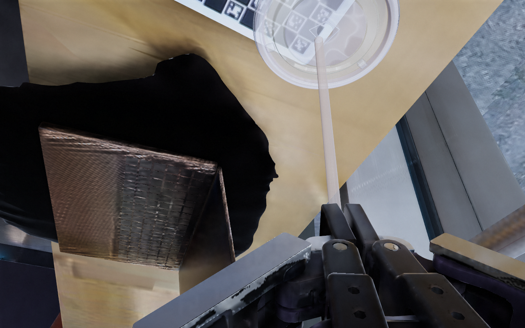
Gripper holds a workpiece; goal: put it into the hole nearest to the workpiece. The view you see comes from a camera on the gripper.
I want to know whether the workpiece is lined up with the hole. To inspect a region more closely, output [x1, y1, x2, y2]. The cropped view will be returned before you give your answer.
[260, 0, 360, 100]
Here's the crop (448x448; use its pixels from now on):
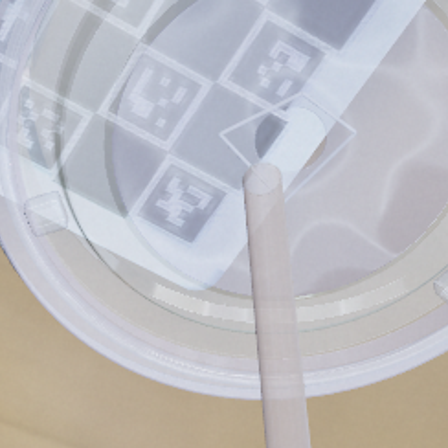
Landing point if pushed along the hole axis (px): x=255, y=127
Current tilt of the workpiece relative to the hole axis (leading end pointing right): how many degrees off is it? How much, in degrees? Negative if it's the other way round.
+1
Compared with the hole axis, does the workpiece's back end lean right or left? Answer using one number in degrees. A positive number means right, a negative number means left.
-1
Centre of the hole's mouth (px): x=283, y=148
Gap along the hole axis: 15.1 mm
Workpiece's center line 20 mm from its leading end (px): x=270, y=269
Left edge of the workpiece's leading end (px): x=241, y=182
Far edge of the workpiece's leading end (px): x=264, y=194
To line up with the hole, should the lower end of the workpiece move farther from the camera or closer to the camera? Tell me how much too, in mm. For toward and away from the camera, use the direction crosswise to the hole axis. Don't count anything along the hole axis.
4.4 mm farther
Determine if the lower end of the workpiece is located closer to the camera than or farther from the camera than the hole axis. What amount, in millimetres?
4.4 mm closer
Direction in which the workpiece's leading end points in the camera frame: [0.02, -0.84, 0.55]
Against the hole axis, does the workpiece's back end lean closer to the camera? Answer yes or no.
No
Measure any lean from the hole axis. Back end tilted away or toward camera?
away
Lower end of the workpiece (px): x=261, y=178
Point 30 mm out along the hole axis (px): x=298, y=253
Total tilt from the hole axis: 9°
